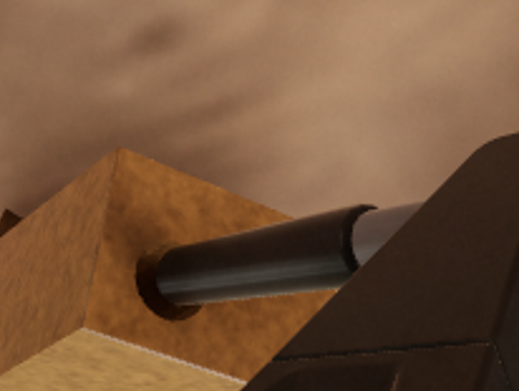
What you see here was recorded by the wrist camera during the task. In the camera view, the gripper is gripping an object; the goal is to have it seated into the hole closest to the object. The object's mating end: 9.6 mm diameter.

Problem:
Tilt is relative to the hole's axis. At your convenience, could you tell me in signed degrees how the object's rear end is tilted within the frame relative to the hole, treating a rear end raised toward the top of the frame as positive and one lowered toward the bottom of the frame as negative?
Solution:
-11°

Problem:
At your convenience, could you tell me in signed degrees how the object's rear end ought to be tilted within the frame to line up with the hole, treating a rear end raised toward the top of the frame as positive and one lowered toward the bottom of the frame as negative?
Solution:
+11°
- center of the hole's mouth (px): (171, 280)
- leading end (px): (174, 277)
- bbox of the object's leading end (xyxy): [150, 248, 198, 306]
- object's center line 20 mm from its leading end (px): (257, 263)
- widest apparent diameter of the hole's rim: 84 px
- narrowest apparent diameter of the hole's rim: 69 px
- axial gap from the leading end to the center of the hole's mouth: 1.6 mm
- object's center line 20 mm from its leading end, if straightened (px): (249, 234)
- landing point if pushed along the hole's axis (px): (169, 280)
